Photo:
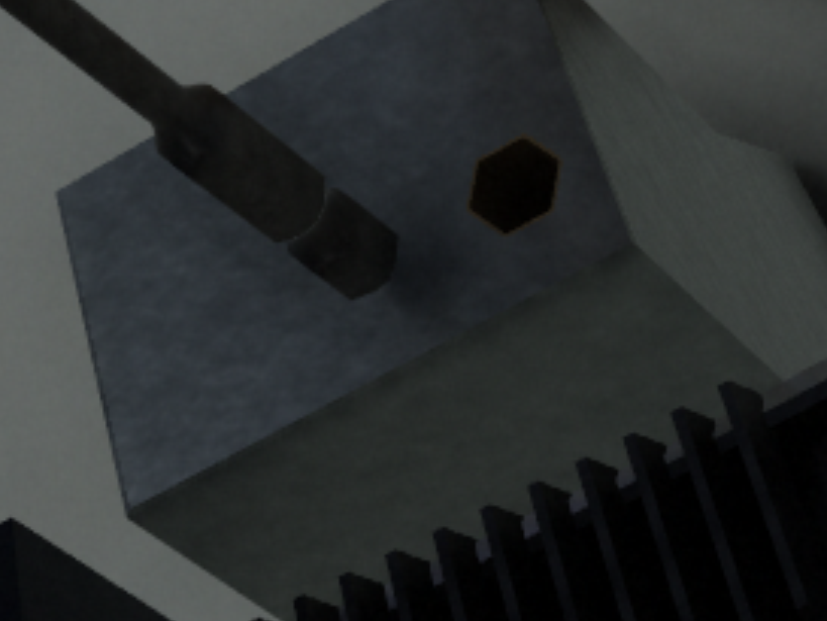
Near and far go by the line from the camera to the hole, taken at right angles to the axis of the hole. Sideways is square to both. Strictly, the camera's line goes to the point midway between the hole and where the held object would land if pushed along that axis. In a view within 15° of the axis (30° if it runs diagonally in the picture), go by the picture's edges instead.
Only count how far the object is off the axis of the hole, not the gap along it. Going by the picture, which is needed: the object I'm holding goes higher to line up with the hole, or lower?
higher

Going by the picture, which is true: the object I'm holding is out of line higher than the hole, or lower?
lower

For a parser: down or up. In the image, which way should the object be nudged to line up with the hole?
up

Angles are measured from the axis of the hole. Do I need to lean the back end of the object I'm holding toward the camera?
No.

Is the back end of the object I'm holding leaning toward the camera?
Yes.

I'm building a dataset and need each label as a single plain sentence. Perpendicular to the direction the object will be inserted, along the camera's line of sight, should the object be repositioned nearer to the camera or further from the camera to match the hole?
It should be repositioned nearer to the camera.

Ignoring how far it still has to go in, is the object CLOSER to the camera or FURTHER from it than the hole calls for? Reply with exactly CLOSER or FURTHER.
FURTHER

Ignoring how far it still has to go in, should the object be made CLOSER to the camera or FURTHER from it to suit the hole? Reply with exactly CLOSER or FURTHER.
CLOSER
